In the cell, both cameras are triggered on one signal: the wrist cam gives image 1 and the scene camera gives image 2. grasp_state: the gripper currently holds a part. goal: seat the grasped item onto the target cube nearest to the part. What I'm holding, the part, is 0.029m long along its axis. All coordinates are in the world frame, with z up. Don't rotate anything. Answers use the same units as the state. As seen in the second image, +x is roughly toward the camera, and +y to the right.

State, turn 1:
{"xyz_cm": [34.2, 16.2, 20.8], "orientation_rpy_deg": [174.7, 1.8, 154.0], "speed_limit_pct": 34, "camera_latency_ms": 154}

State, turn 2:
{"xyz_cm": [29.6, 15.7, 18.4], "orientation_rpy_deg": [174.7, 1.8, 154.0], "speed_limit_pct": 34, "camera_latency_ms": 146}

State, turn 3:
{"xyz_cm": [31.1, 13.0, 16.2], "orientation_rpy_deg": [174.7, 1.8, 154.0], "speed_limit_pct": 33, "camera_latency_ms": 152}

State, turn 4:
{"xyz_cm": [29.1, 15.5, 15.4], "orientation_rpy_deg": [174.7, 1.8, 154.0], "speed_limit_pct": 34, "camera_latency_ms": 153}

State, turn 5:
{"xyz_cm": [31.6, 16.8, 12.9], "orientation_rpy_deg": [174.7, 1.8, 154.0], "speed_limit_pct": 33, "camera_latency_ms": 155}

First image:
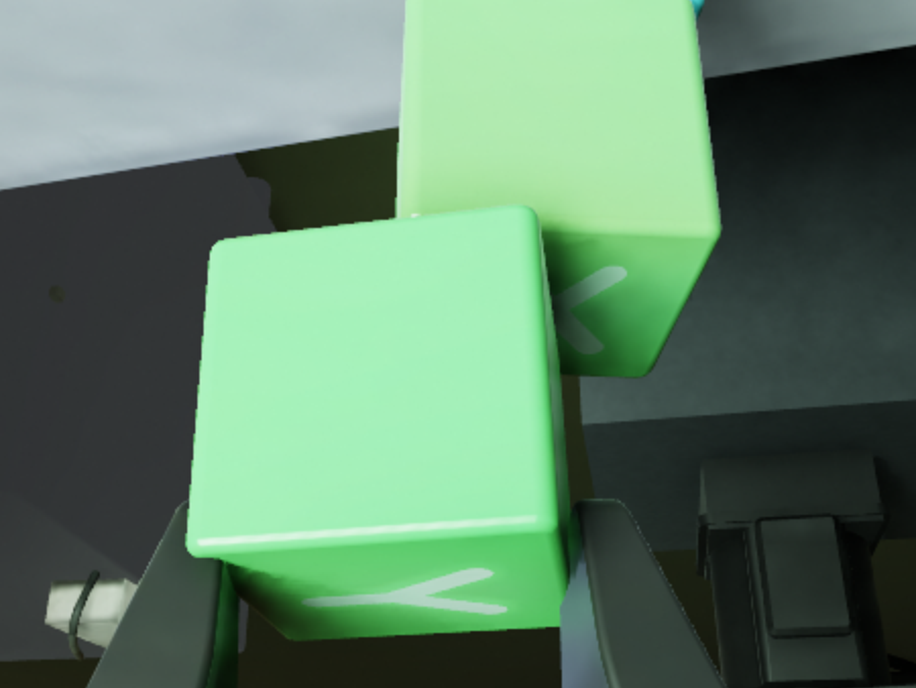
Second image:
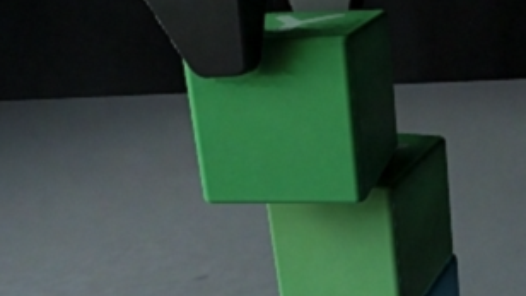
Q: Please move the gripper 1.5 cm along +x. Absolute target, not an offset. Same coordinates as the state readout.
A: [33.1, 16.8, 12.9]
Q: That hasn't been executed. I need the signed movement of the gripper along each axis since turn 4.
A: [2.5, 1.3, -2.5]
